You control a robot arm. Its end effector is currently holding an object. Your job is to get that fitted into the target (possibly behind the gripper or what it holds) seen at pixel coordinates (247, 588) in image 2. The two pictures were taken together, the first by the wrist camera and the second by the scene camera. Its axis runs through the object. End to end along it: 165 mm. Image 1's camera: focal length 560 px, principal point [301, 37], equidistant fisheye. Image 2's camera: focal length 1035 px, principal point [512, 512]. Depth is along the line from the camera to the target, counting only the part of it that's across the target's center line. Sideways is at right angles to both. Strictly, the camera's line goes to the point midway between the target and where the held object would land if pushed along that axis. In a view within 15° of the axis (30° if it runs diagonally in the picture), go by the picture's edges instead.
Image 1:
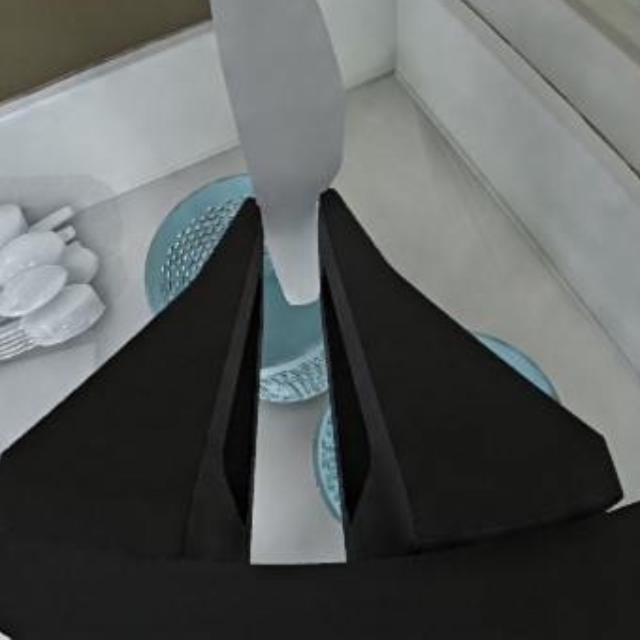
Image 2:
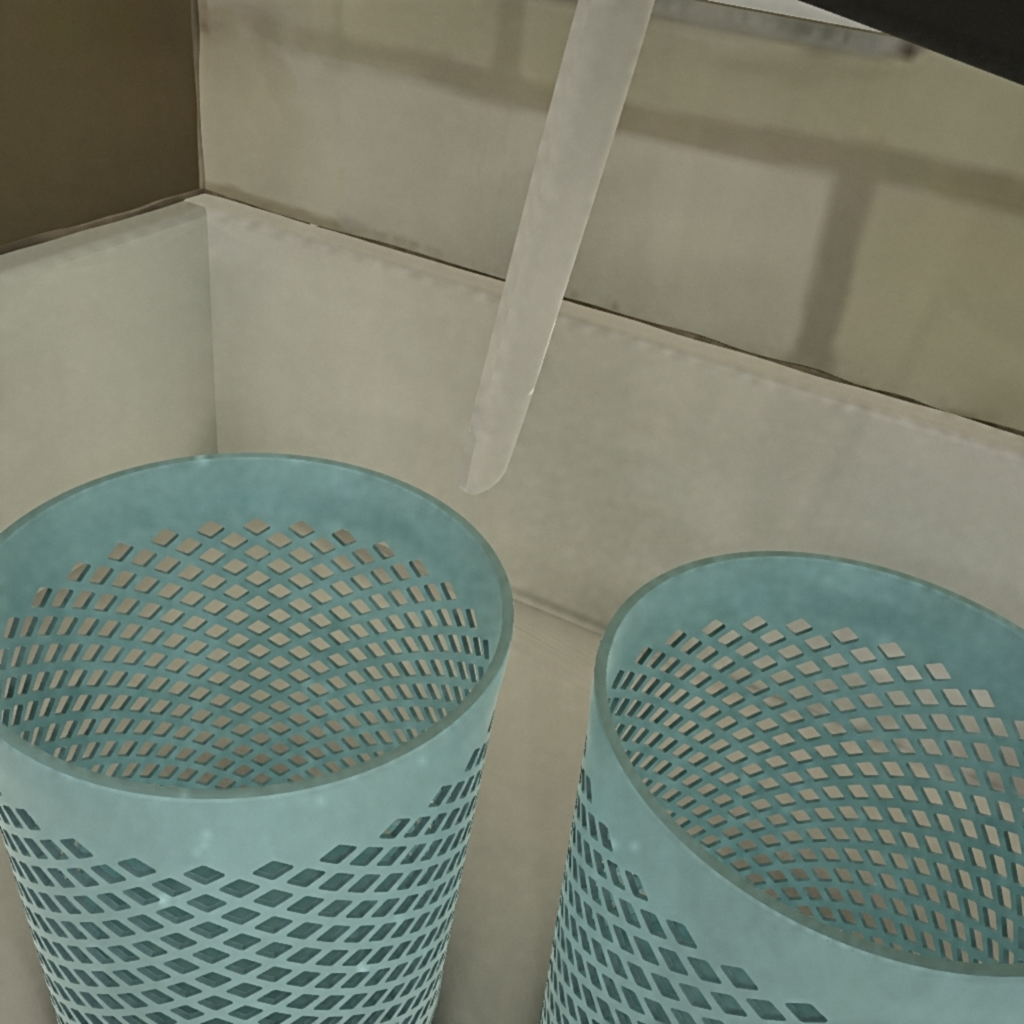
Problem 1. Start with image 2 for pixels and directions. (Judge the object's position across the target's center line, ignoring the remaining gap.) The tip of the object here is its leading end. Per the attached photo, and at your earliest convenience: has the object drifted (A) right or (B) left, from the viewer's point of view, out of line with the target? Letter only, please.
A
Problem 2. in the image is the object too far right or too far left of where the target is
too far right
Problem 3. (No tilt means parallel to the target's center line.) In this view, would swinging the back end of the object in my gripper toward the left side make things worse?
No
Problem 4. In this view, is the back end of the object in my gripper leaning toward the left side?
No
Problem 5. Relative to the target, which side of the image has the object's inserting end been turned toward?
Left
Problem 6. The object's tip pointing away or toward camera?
away
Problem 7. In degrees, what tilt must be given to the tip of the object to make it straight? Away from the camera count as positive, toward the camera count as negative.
-3°
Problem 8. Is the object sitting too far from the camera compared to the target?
No
